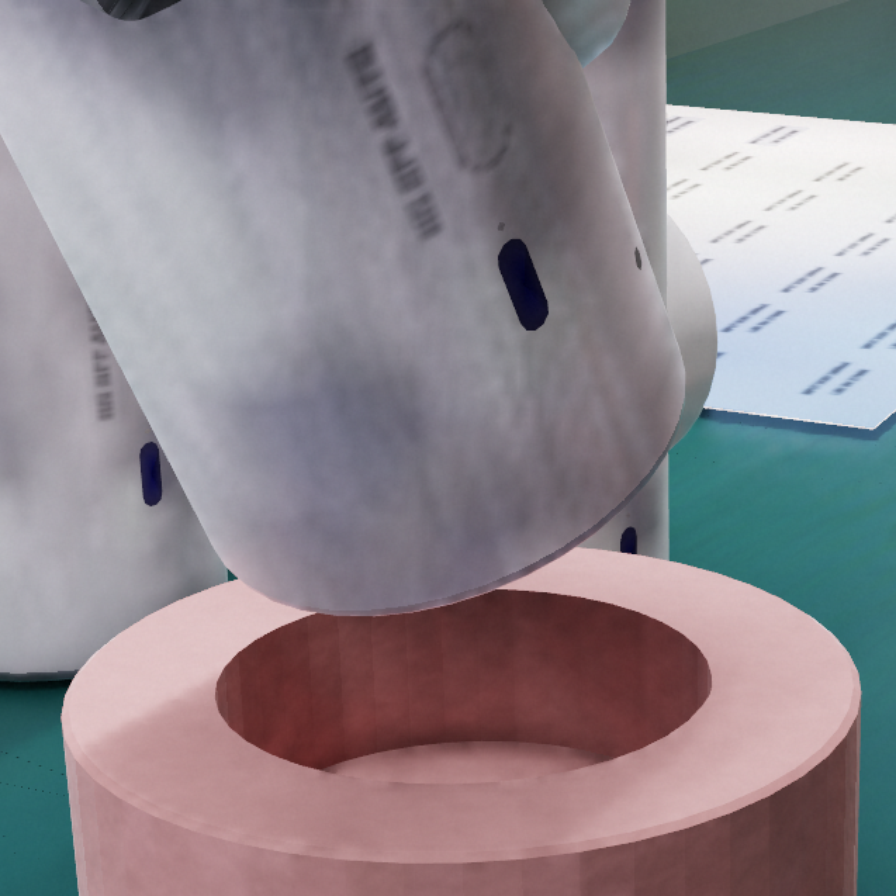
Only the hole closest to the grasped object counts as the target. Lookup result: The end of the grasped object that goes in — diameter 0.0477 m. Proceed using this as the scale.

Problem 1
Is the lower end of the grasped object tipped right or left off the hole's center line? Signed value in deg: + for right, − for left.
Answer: 17
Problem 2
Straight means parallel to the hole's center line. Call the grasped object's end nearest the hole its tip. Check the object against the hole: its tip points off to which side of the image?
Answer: Right
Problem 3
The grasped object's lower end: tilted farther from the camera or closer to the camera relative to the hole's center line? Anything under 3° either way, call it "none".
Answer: Farther
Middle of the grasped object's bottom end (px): (449, 451)
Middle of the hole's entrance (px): (465, 678)
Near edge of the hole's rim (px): (469, 783)
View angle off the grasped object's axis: 55°
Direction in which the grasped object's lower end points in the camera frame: [0.26, 0.71, 0.65]
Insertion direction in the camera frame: [0.00, 0.92, 0.39]
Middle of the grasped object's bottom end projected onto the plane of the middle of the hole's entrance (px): (458, 680)
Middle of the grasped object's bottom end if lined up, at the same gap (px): (456, 450)
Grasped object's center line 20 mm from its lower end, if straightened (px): (441, 246)
